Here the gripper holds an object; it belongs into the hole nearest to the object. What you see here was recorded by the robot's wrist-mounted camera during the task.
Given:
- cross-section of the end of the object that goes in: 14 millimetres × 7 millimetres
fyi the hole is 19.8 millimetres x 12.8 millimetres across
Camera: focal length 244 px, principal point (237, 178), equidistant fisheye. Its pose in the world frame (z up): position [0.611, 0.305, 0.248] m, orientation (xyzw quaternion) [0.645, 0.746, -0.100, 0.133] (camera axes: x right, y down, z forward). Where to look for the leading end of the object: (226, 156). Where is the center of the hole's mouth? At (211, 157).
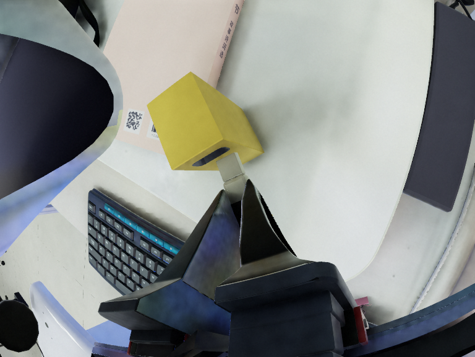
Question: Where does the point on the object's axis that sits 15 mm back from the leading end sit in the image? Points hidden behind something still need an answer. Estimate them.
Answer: (236, 183)

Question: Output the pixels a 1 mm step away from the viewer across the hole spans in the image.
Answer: 0.5

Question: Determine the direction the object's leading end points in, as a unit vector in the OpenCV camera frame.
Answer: [-0.36, -0.92, 0.11]

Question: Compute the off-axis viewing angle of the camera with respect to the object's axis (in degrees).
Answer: 77.8

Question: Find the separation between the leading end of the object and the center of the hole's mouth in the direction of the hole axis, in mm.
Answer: 4.4

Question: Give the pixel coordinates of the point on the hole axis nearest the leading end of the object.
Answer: (214, 164)

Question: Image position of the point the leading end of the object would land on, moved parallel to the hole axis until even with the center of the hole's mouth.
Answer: (223, 149)

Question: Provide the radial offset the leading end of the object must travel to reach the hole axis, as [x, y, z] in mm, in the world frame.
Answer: [4.8, -6.8, -1.0]

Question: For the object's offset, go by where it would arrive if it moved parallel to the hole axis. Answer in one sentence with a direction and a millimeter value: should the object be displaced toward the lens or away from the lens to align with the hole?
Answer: It should be displaced 3.7 mm away from the lens.

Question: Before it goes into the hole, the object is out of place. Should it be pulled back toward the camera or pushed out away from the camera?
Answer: Pushed out

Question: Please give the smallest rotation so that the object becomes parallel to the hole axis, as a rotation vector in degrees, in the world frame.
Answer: [0, 0, 4]

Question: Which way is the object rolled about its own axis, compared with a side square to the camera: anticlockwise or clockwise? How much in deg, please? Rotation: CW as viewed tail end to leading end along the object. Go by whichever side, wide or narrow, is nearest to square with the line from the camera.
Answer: 22.8° anticlockwise

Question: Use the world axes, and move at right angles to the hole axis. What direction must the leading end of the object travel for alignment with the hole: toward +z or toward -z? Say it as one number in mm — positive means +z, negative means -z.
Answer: -1.0

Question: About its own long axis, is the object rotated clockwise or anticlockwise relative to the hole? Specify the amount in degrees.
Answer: 3.7° anticlockwise
